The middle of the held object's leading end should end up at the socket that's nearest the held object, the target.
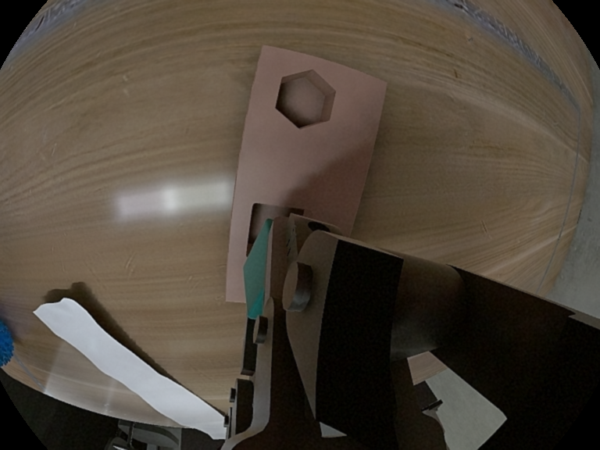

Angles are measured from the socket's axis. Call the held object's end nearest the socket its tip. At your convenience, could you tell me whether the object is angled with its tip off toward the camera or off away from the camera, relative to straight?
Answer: Toward

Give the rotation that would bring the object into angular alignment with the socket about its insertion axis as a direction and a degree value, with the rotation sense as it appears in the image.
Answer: anticlockwise 13 deg

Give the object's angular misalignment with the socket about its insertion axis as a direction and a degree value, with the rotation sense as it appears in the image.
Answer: clockwise 13 deg

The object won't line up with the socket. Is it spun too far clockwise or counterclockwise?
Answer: It's spun 13° too far clockwise.
